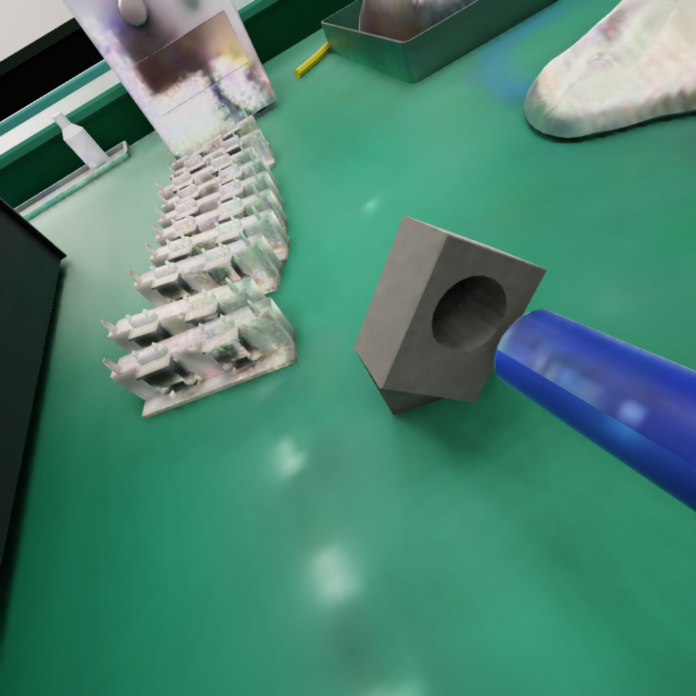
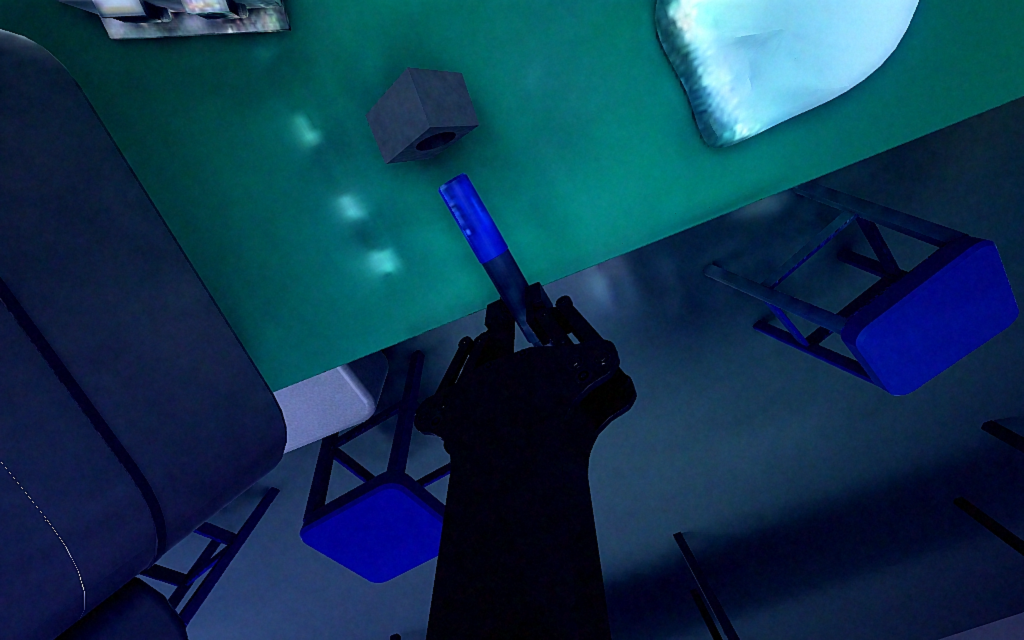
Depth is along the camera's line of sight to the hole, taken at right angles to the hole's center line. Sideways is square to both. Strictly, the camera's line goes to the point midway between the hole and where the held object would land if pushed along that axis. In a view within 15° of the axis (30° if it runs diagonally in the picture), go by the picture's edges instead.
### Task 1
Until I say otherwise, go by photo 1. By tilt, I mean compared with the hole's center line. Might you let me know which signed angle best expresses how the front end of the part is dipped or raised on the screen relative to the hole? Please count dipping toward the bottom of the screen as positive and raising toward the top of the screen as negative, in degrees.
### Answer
+6°

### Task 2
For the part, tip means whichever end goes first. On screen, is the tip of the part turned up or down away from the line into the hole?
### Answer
down

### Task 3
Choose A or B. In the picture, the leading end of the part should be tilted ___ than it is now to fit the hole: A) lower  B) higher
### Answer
B

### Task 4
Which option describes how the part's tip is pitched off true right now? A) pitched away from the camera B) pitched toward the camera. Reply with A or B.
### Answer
B

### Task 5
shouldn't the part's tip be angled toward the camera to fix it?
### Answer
no

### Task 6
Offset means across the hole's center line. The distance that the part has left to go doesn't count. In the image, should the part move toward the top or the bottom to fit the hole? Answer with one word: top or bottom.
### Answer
bottom

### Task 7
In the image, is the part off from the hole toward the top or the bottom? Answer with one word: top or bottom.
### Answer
top

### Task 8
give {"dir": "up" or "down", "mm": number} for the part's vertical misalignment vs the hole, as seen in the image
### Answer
{"dir": "up", "mm": 1.3}

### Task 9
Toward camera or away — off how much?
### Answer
1.6 mm toward the camera.

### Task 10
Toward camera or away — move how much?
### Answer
1.6 mm away from the camera.

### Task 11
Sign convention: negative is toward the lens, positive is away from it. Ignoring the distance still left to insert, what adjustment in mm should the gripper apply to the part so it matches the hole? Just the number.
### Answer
1.6
